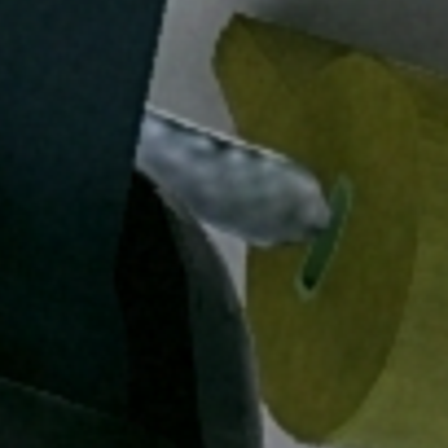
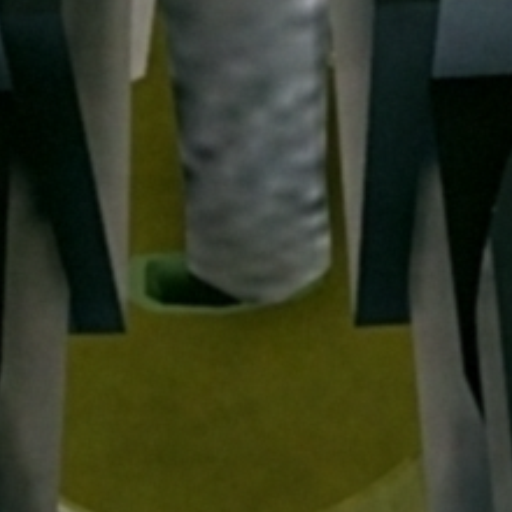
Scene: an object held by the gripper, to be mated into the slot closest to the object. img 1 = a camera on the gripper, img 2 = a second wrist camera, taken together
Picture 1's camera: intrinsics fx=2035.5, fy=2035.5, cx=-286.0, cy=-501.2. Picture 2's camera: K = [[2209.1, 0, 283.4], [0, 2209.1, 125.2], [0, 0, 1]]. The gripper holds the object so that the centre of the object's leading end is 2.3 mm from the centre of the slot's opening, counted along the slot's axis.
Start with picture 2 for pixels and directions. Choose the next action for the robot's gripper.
Swing the object's back end 6° left and 6° away from the camera, pivoting on its leading end. Move the object 2 mm left and 3 mm away from the camera. Then guide it straight in.
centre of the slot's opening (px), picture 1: (325, 241)
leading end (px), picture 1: (322, 223)
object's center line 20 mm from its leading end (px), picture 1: (154, 157)
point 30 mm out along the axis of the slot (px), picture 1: (53, 165)
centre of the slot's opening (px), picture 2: (223, 280)
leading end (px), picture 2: (260, 292)
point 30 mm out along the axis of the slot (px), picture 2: (137, 49)
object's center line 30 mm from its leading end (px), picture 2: (250, 86)
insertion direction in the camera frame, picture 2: [0.15, 0.52, 0.84]
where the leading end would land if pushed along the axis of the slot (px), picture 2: (265, 307)
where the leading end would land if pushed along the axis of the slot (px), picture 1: (343, 229)
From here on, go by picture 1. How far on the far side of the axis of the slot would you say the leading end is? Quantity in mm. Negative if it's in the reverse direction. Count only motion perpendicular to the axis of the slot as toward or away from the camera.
-4
